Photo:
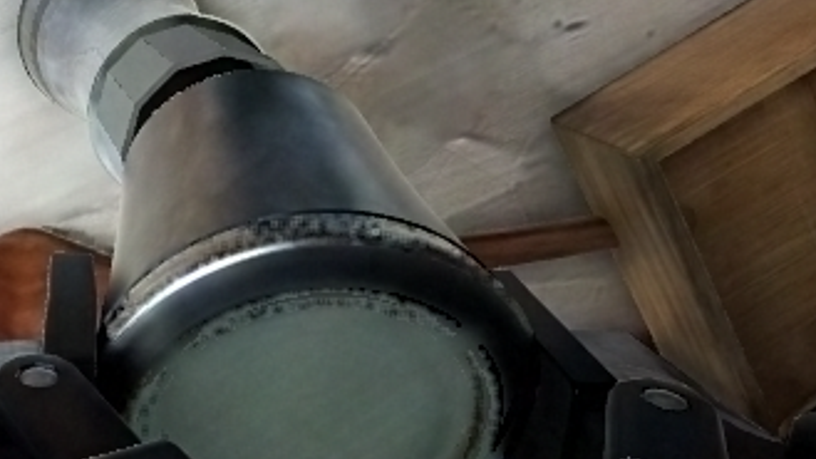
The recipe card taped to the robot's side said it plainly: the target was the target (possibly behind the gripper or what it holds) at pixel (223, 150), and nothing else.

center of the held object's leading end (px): (247, 177)
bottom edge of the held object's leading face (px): (235, 275)
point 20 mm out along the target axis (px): (250, 178)
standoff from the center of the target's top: 17.2 mm
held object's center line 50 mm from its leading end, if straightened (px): (347, 280)
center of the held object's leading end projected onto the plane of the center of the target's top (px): (223, 153)

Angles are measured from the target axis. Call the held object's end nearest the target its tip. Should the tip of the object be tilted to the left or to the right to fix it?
The tip should be tilted to the left.

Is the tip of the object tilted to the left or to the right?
The tip is tilted to the right.

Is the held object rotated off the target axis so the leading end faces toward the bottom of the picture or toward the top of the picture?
up

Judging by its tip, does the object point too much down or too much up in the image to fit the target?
up

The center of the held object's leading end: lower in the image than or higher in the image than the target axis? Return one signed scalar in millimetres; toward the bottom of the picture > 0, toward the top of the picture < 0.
0.7
